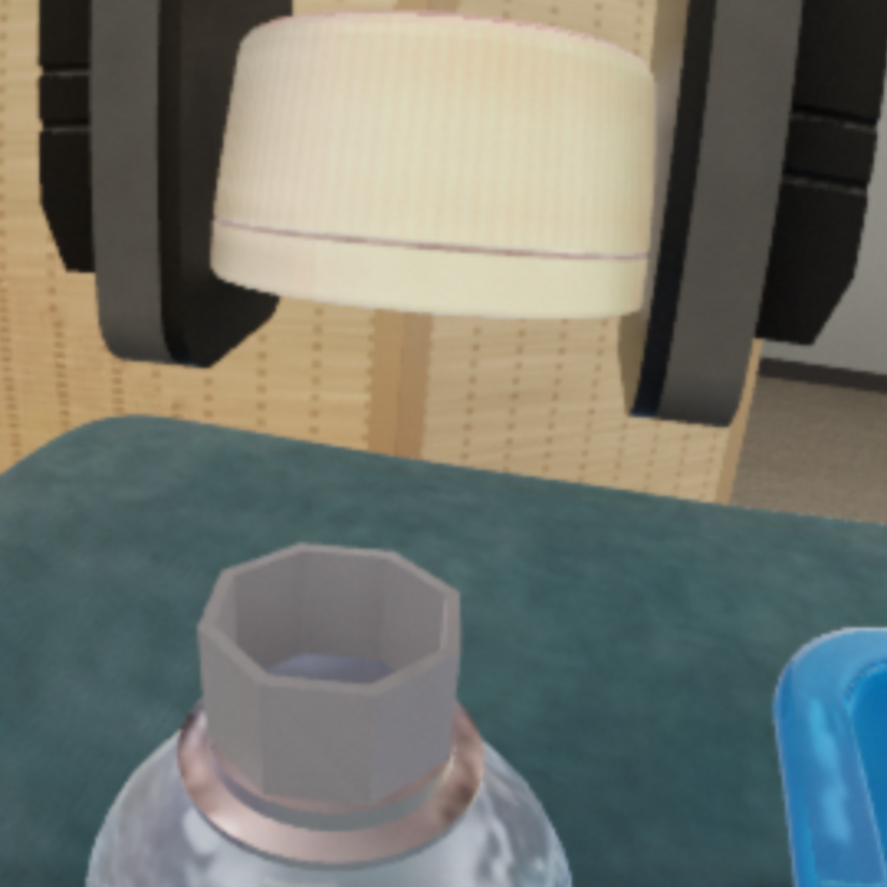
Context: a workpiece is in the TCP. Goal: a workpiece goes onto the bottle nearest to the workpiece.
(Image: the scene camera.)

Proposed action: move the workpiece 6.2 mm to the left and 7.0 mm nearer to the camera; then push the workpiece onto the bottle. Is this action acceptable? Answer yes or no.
No. That move goes the wrong way. Swing the workpiece's tail end 5.8° nearer to the camera, pivoting on its leading end. Shift the workpiece 6.2 mm to the left and 7.0 mm further from the camera. Then slide it straight on.
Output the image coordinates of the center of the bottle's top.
[333, 610]
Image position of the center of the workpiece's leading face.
[429, 280]
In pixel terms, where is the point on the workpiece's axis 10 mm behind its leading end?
[440, 141]
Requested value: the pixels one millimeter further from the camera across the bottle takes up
6.0
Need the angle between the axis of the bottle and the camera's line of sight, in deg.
55.3
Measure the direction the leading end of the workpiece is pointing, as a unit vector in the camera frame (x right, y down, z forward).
[-0.08, 0.97, 0.24]
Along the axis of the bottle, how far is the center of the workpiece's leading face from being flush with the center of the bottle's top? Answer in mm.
33.4 mm
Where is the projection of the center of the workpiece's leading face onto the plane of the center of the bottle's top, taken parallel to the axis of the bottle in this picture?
[400, 659]
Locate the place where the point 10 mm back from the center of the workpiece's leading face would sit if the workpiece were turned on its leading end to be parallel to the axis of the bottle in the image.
[440, 141]
